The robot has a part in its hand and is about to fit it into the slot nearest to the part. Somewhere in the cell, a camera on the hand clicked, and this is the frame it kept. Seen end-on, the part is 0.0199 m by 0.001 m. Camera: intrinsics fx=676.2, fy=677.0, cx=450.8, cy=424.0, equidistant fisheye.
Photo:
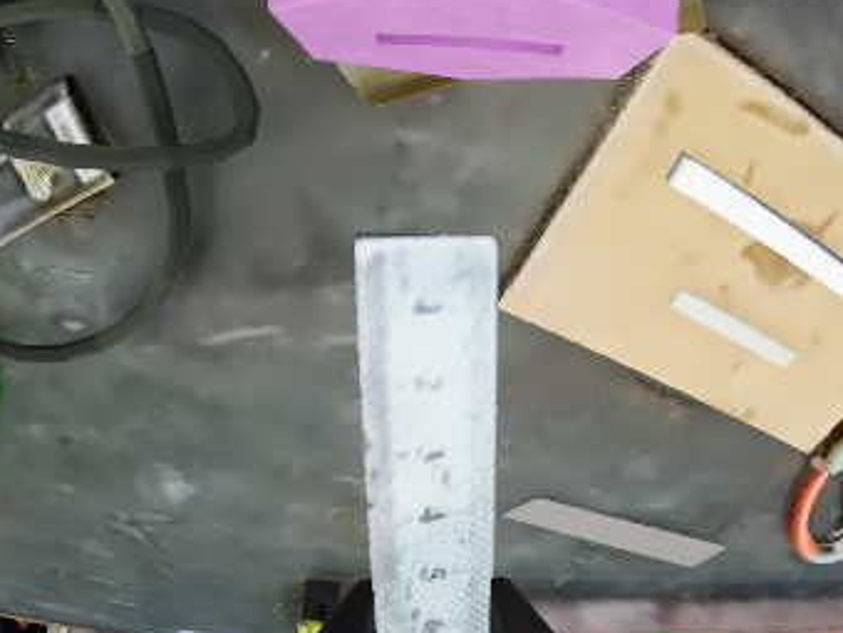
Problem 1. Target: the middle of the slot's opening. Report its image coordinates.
[470, 42]
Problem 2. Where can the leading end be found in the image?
[428, 229]
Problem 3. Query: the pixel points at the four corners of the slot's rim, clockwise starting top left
[373, 33], [568, 45], [560, 55], [377, 44]
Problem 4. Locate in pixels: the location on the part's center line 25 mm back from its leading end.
[430, 412]
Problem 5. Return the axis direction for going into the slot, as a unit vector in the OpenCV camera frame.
[0.06, -0.95, -0.31]
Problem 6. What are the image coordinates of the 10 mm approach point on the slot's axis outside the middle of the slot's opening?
[465, 114]
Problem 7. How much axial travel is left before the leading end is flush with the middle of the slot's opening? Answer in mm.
25.6 mm
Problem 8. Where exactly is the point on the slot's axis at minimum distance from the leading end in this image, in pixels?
[458, 231]
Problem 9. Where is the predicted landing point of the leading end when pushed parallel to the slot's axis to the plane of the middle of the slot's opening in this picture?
[439, 40]
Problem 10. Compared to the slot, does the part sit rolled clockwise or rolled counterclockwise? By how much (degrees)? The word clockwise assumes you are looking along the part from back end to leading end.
16 degrees clockwise
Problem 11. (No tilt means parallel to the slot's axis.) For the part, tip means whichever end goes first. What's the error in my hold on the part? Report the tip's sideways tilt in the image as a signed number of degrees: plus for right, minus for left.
-4°
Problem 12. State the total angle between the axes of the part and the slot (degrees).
4
